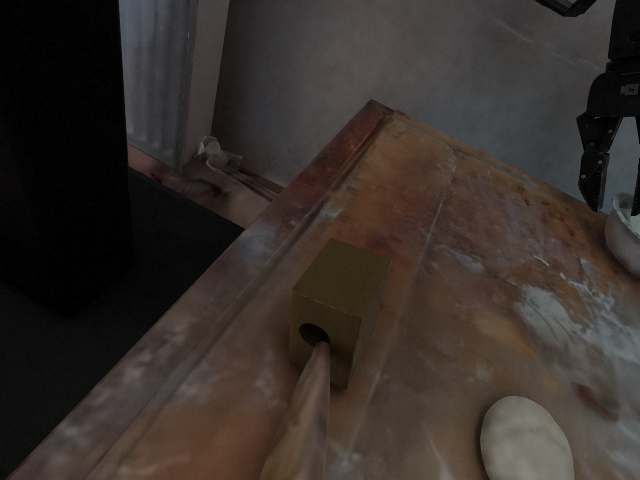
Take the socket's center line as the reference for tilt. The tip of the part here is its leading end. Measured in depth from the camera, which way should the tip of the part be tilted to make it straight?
Toward the camera
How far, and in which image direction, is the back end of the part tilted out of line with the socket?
11.9° to the right
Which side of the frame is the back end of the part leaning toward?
Right
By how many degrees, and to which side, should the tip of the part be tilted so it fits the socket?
11.9° to the right
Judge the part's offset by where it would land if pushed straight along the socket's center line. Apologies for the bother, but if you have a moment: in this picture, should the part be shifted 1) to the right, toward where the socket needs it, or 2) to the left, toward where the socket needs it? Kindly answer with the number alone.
2
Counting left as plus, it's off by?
-7 mm
